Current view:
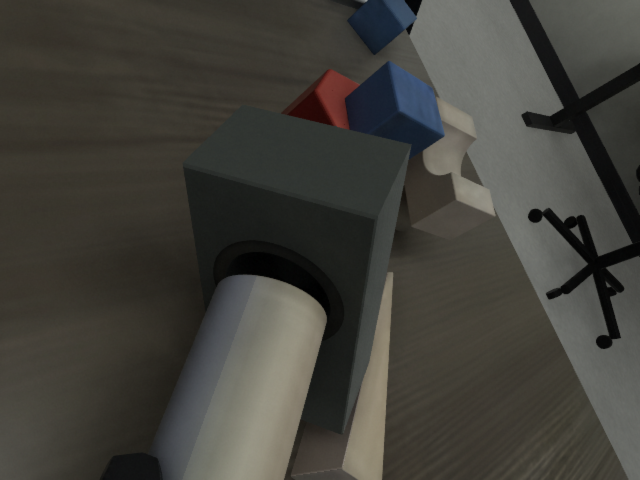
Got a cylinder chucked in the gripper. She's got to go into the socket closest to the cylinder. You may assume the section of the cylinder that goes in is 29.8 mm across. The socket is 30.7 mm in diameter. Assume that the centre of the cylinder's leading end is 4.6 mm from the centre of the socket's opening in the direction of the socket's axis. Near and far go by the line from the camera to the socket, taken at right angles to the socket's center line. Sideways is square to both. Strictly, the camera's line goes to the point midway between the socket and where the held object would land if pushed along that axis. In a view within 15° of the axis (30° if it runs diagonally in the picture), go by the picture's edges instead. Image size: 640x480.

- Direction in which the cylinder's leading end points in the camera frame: [0.25, -0.81, 0.53]
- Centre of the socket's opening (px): (276, 295)
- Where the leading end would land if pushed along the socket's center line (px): (279, 290)
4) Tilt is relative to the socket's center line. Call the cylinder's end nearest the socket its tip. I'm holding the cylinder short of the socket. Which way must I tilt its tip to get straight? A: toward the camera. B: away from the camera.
B
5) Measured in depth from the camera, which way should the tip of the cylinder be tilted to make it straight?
Away from the camera
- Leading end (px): (272, 303)
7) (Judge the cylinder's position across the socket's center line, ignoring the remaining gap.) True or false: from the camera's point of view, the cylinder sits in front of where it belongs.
True
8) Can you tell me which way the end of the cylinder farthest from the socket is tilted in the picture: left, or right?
Right
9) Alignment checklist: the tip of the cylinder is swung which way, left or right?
left
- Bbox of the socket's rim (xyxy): [225, 252, 330, 334]
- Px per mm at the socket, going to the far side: 2.3
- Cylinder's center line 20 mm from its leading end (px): (247, 376)
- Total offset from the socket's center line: 3 mm
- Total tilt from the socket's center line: 16°
